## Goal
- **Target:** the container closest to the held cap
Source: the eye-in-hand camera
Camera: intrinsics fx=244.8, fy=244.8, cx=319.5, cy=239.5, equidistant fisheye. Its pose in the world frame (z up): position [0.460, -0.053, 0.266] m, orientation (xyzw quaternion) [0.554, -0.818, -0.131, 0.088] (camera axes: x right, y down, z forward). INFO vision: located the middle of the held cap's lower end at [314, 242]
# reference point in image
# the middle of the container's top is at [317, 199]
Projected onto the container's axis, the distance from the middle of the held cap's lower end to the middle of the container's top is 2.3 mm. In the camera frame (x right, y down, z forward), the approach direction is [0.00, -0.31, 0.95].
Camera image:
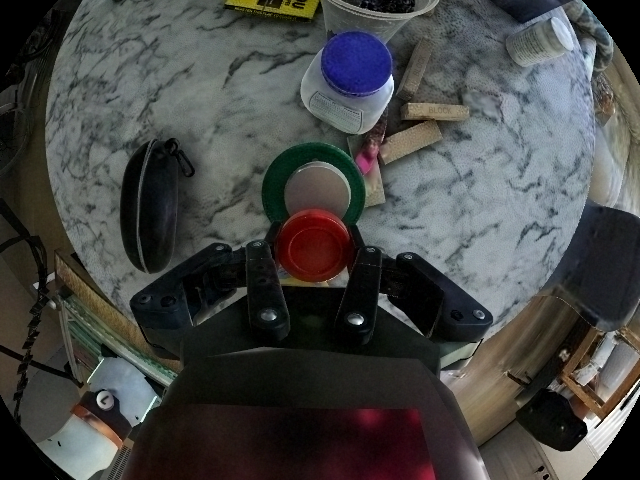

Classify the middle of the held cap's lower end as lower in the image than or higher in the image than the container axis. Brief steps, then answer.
Leading end at [314, 242], container at [317, 199]
Gap along the axis ≈ 2.3 mm
Pushed straight on, it lands at [314, 241]
Its miss has a component of 42.4 px toward the bottom of the picture
Scale that way ≈ 1.57 px/mm
Offset = 42.4 / 1.57 = 27.0 mm
=> Lower
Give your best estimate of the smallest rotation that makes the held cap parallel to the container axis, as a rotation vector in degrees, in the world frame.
[2, 4, 0]
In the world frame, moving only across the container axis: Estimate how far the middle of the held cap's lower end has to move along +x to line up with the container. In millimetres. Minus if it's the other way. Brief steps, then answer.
Move right ≈ 1.8 mm, along [-0.37, -0.93, 0.00]
Move toward the bottom of the picture ≈ -27.0 mm, along [-0.93, 0.37, 0.00]
x: 1.8 × -0.37 + -27.0 × -0.93 = 24.4 mm
=> 24.4
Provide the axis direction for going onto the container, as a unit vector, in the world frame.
[0.00, 0.00, -1.00]
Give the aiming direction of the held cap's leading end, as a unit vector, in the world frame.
[0.07, -0.03, -1.00]
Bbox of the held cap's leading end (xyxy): [279, 209, 348, 272]
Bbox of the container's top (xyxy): [284, 166, 349, 230]
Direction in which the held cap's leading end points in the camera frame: [0.00, -0.39, 0.92]
